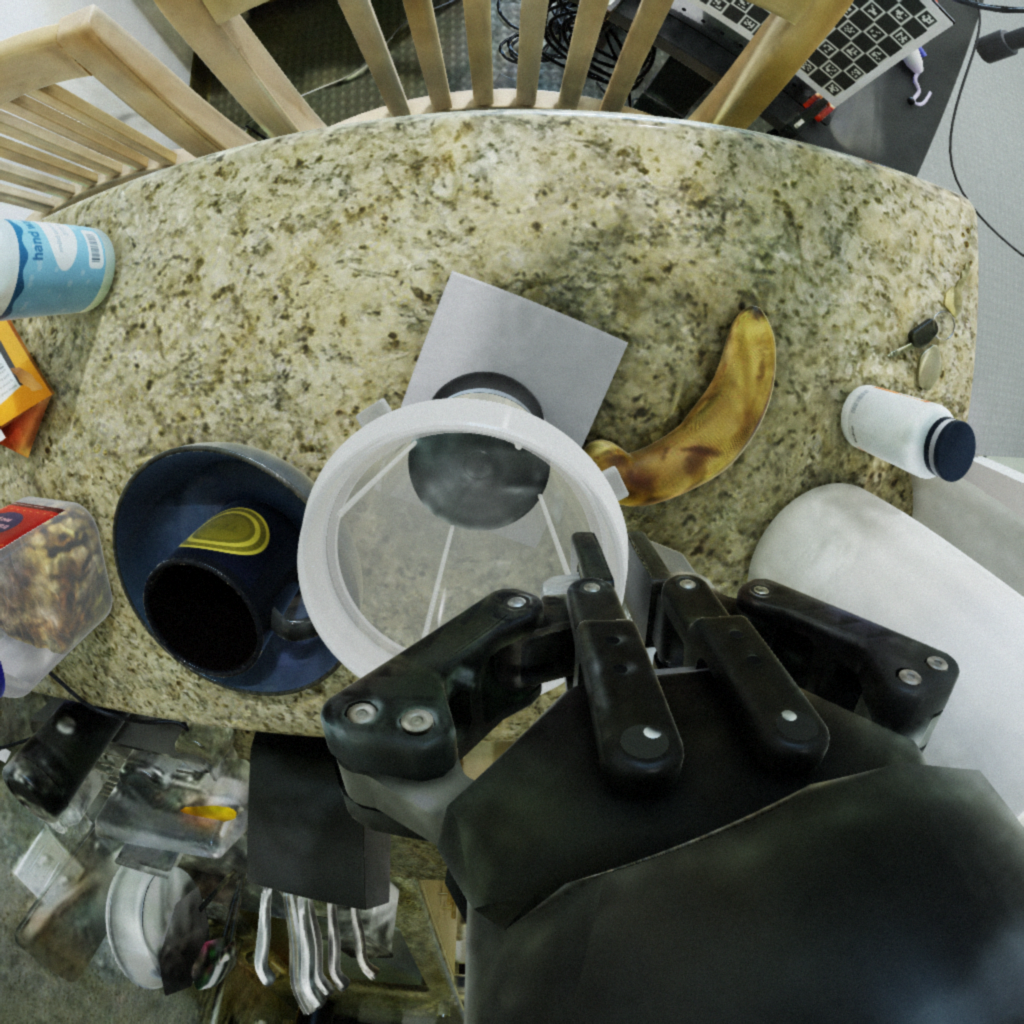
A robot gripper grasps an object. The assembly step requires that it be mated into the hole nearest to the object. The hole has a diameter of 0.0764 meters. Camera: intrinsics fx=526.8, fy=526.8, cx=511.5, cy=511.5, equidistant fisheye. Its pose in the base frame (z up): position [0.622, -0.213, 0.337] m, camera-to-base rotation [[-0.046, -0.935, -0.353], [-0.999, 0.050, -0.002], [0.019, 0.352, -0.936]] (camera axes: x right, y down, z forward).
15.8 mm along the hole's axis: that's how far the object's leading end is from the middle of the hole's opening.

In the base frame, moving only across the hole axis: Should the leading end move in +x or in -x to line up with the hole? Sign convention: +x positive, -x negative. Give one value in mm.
5
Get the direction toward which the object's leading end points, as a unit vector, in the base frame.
[0.02, -0.01, -1.00]
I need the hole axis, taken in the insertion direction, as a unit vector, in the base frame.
[0.00, 0.00, -1.00]
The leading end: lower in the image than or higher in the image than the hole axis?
lower
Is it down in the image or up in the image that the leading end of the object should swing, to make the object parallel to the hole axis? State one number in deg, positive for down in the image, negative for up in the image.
1
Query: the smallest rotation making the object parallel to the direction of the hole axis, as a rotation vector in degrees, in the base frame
[0, 1, 0]
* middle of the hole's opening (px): (483, 435)
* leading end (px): (481, 449)
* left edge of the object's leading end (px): (420, 449)
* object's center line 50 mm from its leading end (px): (477, 475)
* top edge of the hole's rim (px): (482, 371)
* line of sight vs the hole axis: 12°
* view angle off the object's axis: 15°
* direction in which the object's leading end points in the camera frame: [-0.01, -0.37, 0.93]
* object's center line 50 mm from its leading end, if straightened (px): (477, 473)
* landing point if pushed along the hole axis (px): (482, 442)
